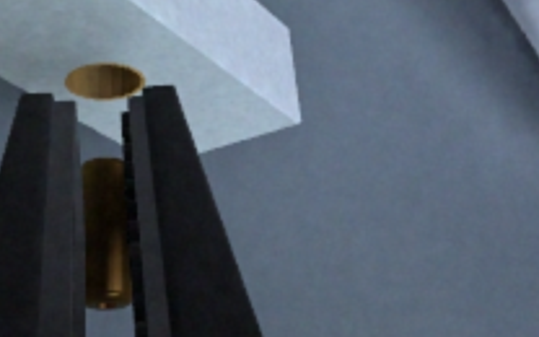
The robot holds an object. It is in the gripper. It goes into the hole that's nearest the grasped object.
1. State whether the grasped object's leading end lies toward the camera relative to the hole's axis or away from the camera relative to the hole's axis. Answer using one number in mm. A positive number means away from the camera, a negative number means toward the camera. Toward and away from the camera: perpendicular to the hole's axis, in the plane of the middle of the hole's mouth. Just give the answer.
-4

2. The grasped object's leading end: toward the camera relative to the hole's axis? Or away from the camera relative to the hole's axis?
toward

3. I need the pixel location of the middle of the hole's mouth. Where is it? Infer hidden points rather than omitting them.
(105, 82)

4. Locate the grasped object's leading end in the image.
(105, 163)

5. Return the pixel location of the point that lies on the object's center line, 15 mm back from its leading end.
(106, 271)

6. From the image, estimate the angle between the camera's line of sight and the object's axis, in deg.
70°

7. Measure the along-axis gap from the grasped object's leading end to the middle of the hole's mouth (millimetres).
15 mm

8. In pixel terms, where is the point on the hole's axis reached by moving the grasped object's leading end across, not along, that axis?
(106, 174)

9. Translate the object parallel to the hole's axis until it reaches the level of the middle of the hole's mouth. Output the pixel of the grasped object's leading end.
(104, 69)

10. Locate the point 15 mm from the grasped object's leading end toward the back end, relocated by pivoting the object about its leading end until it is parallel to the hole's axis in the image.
(106, 269)
